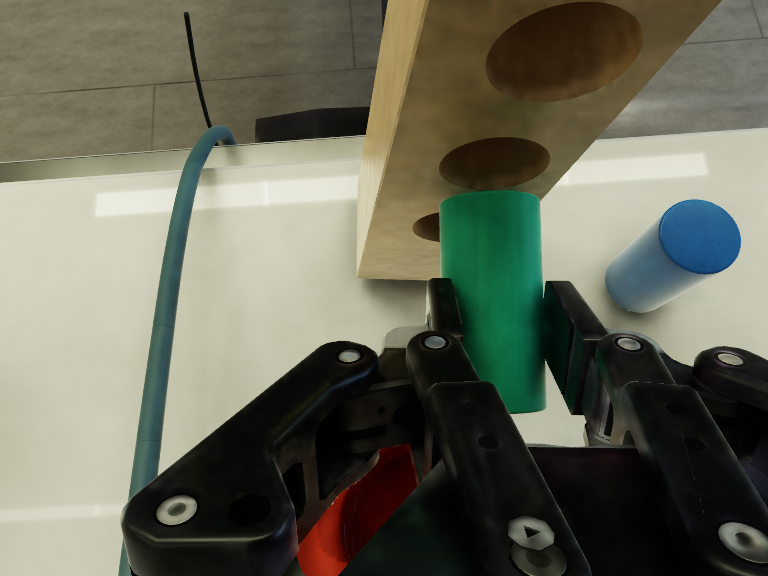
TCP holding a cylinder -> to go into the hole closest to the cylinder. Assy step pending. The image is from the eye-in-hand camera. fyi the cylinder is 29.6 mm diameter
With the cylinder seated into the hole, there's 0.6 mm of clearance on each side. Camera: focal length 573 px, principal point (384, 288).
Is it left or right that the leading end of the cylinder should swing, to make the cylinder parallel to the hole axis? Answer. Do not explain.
left

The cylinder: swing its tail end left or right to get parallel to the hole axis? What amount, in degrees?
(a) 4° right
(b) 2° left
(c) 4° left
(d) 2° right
d

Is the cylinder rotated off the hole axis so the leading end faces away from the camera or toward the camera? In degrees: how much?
toward, 10°

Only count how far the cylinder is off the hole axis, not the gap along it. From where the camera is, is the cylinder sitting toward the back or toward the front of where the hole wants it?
back

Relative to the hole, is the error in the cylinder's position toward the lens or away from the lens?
Away from the lens
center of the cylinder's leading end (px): (488, 202)
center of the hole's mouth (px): (493, 165)
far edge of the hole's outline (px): (494, 189)
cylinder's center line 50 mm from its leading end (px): (492, 370)
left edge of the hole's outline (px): (439, 171)
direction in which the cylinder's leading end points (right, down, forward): [-0.01, -1.00, 0.09]
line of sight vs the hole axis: 63°
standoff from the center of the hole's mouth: 0.0059 m
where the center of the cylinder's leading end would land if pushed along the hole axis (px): (487, 184)
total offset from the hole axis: 0.0118 m
